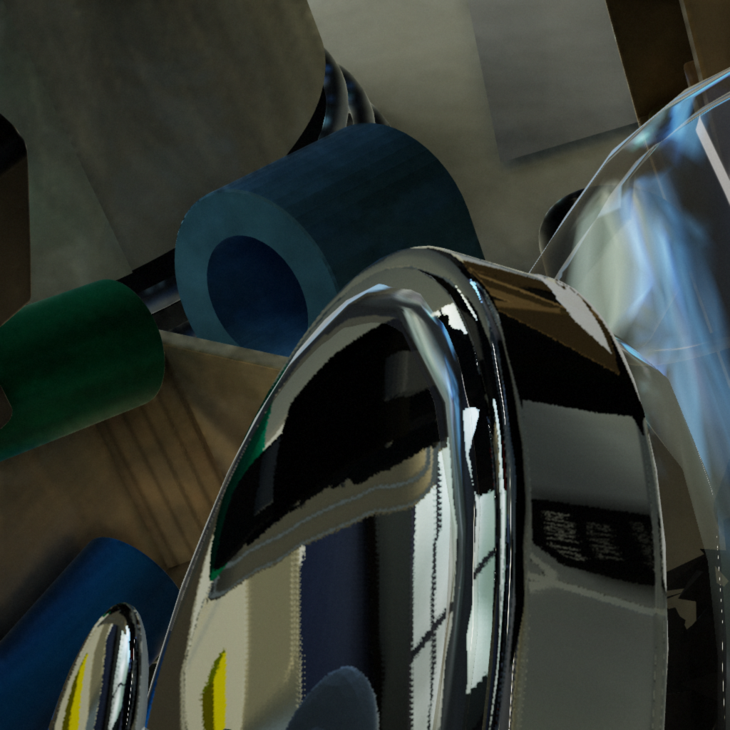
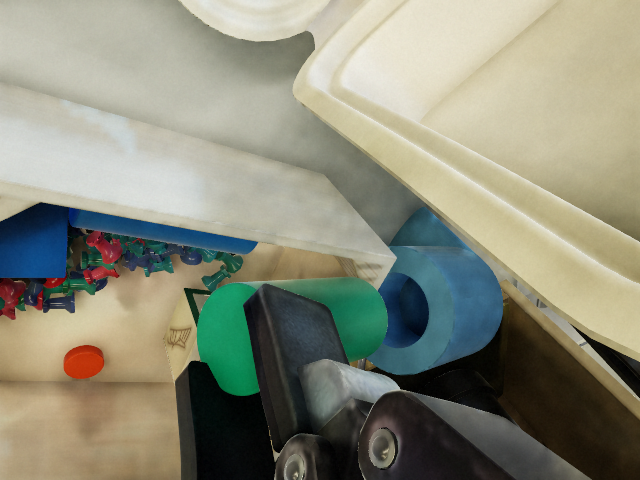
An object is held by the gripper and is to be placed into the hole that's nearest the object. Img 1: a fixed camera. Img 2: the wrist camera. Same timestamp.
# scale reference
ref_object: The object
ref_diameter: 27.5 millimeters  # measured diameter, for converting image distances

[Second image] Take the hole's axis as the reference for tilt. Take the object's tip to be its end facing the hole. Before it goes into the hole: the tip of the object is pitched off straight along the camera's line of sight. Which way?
Away from the lens
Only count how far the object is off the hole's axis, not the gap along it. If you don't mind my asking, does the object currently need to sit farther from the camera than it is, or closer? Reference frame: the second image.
farther
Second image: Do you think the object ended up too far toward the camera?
Yes
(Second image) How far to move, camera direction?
5.8 mm away from the camera.
